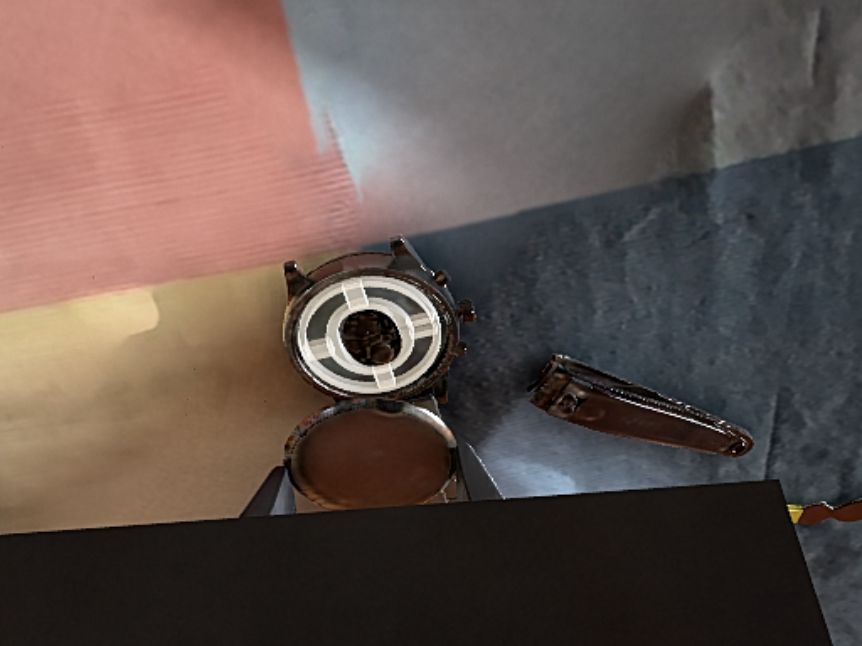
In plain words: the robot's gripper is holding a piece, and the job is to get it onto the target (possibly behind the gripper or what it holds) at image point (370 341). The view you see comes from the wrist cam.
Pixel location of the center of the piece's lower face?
[371, 457]

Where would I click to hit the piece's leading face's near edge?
[370, 395]

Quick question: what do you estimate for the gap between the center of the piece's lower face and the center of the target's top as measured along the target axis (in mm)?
29.5

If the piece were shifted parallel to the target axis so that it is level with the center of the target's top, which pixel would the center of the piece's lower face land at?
[370, 372]

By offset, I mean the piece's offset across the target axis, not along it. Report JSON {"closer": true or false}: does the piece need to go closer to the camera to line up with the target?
{"closer": true}

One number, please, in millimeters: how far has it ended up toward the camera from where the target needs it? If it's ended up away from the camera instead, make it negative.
-10.3 mm
